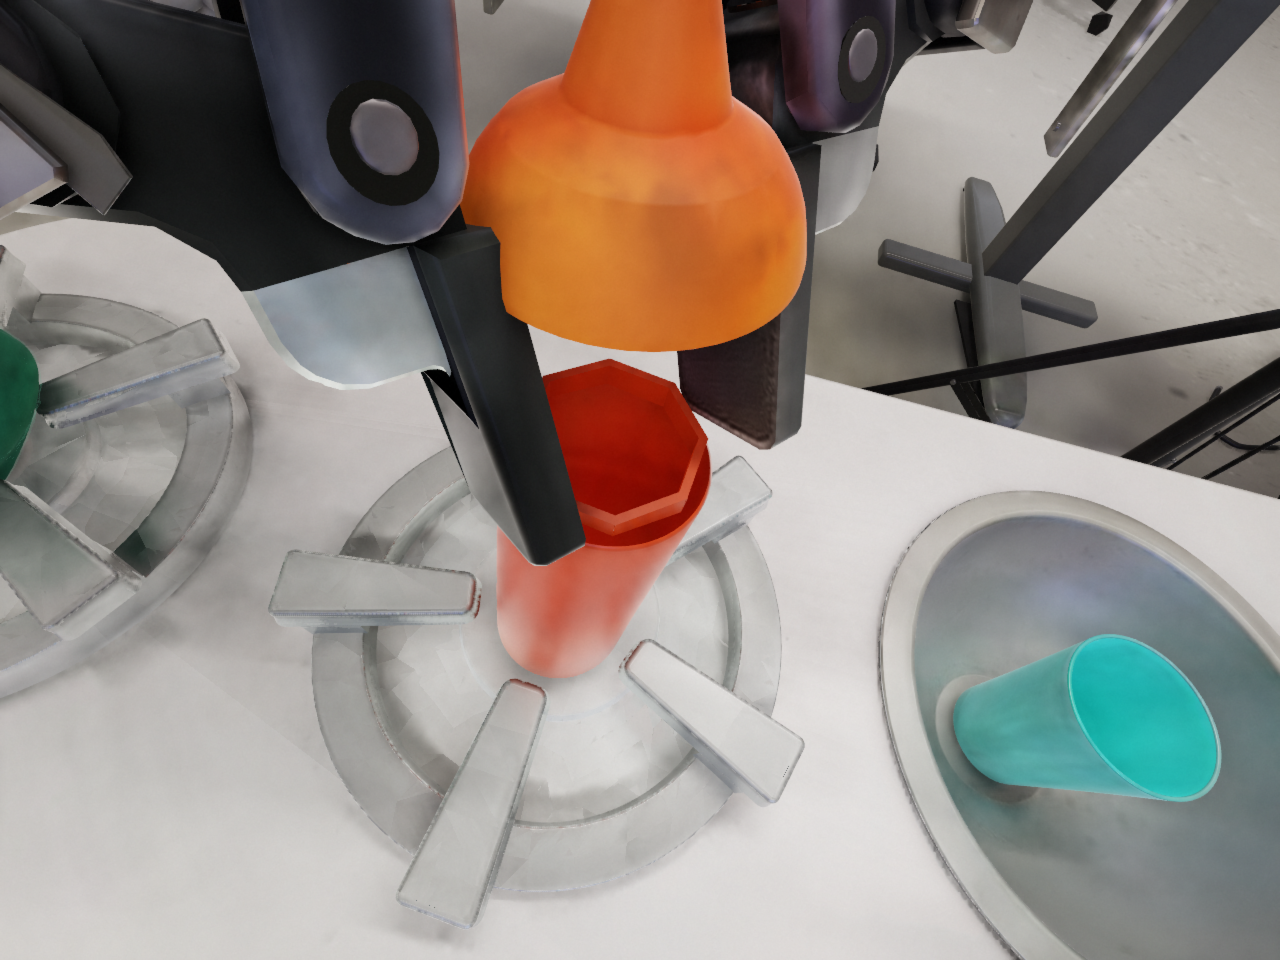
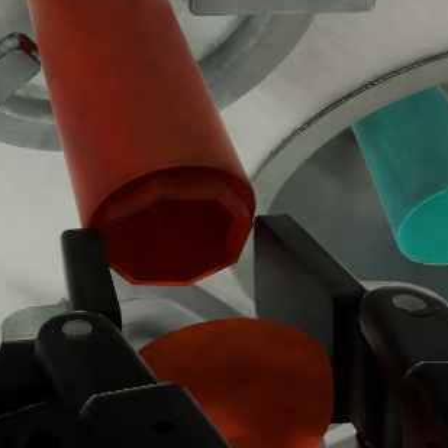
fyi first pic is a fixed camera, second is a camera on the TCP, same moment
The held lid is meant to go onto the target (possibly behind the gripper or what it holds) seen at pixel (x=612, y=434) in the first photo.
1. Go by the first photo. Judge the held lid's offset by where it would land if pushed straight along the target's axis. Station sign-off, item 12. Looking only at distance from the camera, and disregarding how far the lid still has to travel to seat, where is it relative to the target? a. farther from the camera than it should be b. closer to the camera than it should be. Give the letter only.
a

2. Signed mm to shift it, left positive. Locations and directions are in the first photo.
-1.7 mm

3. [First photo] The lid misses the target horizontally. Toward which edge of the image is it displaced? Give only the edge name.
left

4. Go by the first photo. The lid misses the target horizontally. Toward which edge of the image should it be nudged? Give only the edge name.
right

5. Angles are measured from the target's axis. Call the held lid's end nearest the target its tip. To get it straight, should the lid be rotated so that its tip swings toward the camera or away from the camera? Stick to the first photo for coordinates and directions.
Away from the camera

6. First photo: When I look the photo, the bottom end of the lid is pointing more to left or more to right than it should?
right

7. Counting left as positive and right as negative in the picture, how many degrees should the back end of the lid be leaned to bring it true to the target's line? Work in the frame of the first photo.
-5°

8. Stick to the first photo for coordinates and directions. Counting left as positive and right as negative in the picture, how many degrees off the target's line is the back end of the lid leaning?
5°
